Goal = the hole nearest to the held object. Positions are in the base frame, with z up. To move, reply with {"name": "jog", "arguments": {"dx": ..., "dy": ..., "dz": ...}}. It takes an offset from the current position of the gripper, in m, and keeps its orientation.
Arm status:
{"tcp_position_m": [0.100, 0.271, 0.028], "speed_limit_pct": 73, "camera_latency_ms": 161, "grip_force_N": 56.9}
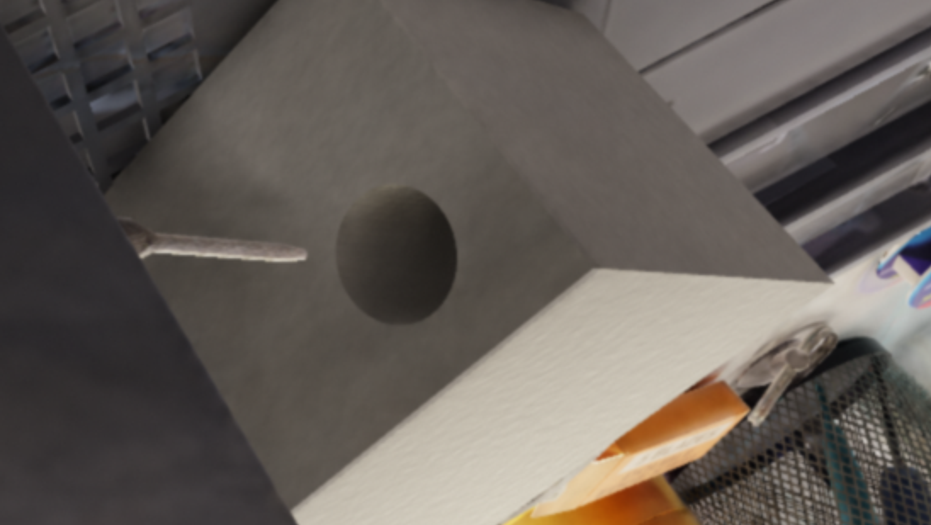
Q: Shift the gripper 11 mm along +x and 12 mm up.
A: {"name": "jog", "arguments": {"dx": 0.011, "dy": 0.000, "dz": 0.012}}
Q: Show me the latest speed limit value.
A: 73%
